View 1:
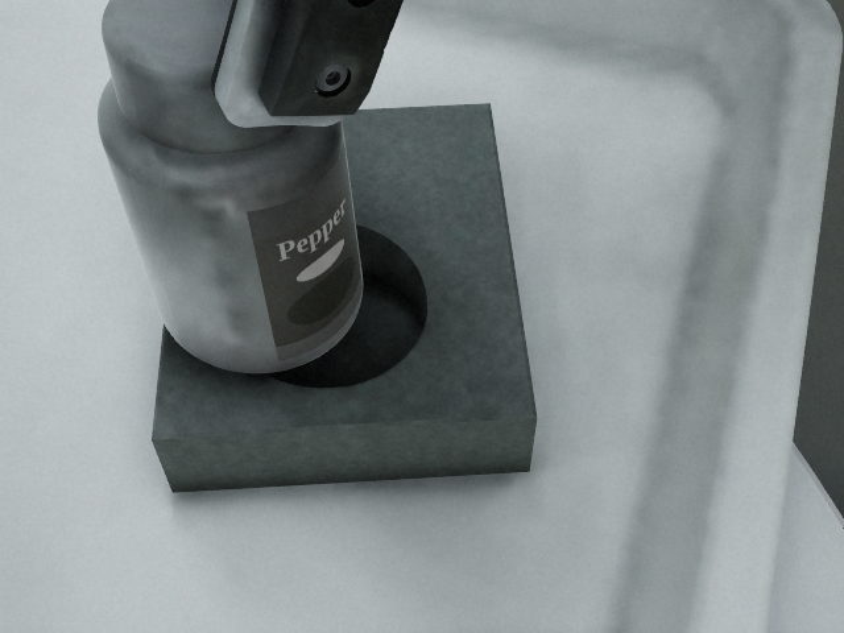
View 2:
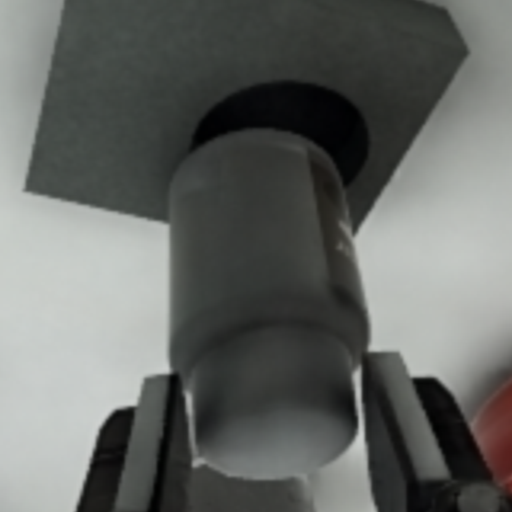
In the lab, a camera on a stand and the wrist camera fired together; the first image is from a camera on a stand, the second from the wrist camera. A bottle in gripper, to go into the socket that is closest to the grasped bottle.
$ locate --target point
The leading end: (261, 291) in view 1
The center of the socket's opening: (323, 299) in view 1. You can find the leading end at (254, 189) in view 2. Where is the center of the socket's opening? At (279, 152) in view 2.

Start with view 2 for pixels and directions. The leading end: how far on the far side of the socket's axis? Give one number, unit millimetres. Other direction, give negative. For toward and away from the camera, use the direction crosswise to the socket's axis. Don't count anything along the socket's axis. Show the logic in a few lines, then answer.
View 2: leading end at (254, 189), socket at (279, 152)
View 1: leading end at (261, 291), socket at (323, 299)
Let g be the gap along the axis, d the offset away from view 2's camera, and s the offset to the right in view 2
s ≈ -7.3 mm
In view 2 it looks 8.7 mm out along the axis: 0.62 g + 0.78 d + 0.03 s = 8.7
In view 1 it looks 3.2 mm out along the axis: 0.62 g - 0.26 d - 0.74 s = 3.2
Solving: g = 0.9 mm, d = 10.7 mm
=> 10.7
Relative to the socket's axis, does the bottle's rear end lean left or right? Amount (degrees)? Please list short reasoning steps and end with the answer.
Leading end at (254, 189)
50 mm back along its center line: (269, 347)
If it were straight, that would be at (266, 348)
The difference has a component of 3.7 px right
At about 4.83 px/mm, that's 3.7 / 4.83 = 0.8 mm
Its rear end leans asin(0.8 / 50) = 1° that way, so its leading end points left
=> 1° right
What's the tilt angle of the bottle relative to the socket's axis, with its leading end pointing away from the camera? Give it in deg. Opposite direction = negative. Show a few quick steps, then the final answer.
Leading end at (254, 189)
50 mm back along its center line: (269, 347)
If it were straight, that would be at (266, 348)
The difference has a component of 0.0 px toward the camera
At about 2.94 px/mm, that's 0.0 / 2.94 = 0.0 mm
Its rear end leans asin(0.0 / 50) = 0° that way
=> 0
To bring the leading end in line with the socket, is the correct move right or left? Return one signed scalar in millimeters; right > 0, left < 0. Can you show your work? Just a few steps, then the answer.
Leading end at (254, 189), socket at (279, 152)
Gap along the axis ≈ 0.9 mm
Pushed straight in, it lands at (254, 187)
Its miss has a component of 28.5 px left
Scale that way ≈ 3.92 px/mm
Offset = 28.5 / 3.92 = 7.3 mm
=> 7.3
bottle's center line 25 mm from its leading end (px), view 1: (245, 210)
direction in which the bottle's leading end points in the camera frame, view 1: [0.00, 0.60, 0.80]
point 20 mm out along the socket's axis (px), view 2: (286, 206)
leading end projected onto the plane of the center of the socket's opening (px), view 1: (261, 294)
